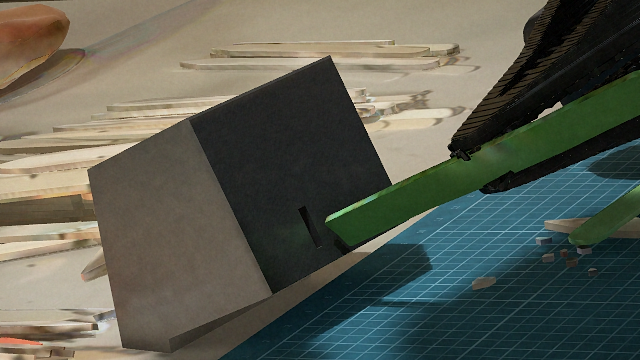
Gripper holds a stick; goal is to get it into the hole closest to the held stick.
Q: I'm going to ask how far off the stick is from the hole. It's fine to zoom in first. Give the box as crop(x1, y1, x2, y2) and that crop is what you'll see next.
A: crop(270, 140, 450, 320)
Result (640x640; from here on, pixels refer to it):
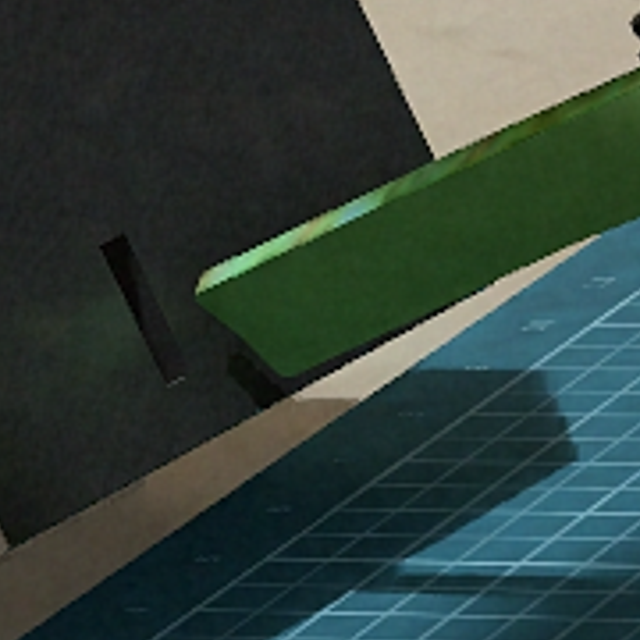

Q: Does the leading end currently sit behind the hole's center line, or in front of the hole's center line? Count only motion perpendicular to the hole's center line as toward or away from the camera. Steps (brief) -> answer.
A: Leading end at (239, 328), hole at (145, 309)
Gap along the axis ≈ 1.6 mm
Pushed straight in, it lands at (223, 335)
Its miss has a component of 60.8 px away from the viewer
Scale that way ≈ 10.24 px/mm
Offset = 60.8 / 10.24 = 5.9 mm
Answer: behind

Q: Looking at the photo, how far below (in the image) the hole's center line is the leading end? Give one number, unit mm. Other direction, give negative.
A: 3.6

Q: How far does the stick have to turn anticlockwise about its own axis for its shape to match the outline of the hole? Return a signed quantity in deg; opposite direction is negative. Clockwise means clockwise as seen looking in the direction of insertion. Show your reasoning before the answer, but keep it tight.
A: Across its leading end, its midline runs from (190, 287) to (288, 369)
Matched to the hole, that would run from (208, 265) to (270, 391)
So it's rolled about 33° anticlockwise
Answer: -33

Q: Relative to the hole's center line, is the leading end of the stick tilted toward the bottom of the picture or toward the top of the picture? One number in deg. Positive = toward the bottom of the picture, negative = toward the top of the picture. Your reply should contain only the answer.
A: 1

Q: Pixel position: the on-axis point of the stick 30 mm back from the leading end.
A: (547, 185)

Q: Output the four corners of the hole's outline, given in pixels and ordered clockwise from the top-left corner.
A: (99, 245), (124, 232), (192, 373), (167, 387)

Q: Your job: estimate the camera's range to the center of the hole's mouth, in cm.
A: 55.3 cm

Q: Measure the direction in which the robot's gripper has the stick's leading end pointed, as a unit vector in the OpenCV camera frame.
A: [-0.65, 0.32, 0.68]
